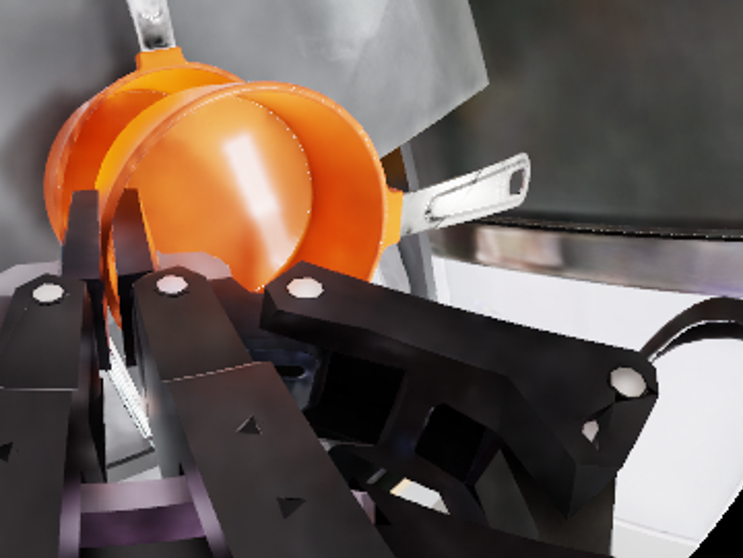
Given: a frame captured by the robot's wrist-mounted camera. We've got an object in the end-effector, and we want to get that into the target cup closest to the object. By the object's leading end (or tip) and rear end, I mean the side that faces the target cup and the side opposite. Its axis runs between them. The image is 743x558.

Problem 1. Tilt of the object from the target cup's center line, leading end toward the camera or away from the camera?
Away
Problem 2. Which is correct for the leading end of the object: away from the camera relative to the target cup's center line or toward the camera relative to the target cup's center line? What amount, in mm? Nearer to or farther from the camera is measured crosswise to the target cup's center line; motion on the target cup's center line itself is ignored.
Toward, 0.6 mm
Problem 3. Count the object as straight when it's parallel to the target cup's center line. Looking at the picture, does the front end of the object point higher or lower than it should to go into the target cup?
higher
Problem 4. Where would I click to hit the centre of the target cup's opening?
[191, 196]
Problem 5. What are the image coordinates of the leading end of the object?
[213, 206]
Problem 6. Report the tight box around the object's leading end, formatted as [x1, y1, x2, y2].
[93, 85, 316, 313]
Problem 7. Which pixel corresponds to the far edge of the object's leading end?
[308, 230]
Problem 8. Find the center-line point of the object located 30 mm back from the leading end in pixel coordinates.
[255, 240]
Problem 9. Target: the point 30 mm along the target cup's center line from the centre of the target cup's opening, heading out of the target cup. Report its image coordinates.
[238, 207]
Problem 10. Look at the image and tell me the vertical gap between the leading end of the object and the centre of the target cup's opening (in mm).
17.0 mm
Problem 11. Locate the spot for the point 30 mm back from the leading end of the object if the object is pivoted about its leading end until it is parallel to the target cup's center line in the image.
[272, 221]
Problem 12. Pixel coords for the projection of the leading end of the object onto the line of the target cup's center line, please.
[216, 202]
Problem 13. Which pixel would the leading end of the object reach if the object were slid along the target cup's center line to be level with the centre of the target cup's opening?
[188, 200]
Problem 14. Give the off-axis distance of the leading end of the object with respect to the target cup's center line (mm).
1.5 mm
